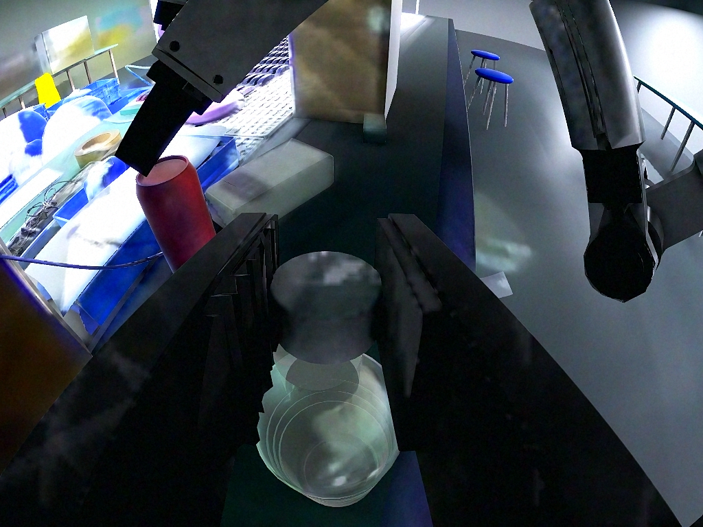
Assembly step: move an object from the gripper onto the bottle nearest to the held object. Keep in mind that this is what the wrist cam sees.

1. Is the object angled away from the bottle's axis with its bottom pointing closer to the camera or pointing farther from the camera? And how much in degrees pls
13° closer
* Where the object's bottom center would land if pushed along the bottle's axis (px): (327, 337)
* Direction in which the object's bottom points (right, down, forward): [-0.04, 0.83, 0.55]
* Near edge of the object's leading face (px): (332, 367)

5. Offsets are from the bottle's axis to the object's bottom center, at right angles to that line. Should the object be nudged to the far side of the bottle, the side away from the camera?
No

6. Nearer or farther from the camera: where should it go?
nearer
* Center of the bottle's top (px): (317, 349)
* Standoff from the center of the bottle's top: 5.1 mm
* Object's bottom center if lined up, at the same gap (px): (315, 338)
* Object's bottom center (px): (326, 326)

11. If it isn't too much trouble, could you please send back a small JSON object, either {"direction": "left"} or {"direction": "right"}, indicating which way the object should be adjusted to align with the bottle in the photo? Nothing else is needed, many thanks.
{"direction": "left"}

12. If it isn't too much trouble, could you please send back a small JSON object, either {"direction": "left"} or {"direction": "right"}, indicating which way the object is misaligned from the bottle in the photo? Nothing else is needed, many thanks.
{"direction": "right"}
